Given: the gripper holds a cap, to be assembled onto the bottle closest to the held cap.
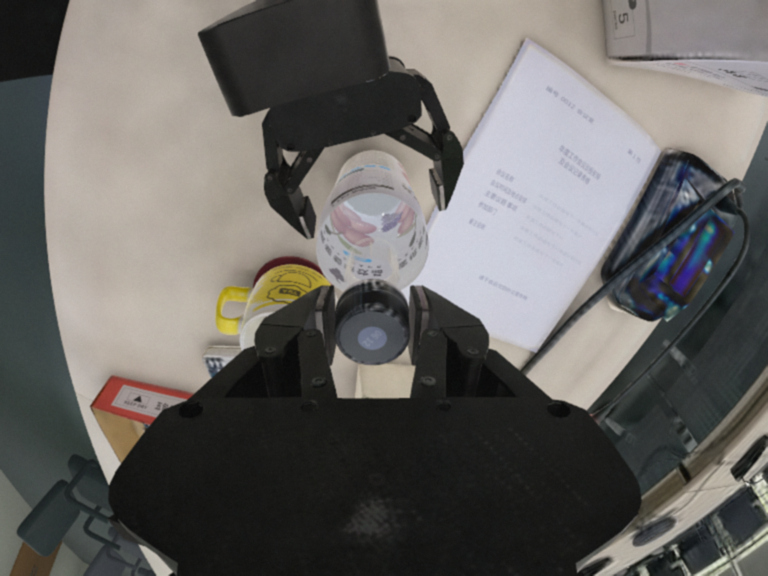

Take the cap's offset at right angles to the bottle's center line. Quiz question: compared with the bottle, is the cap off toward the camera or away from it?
Away from it
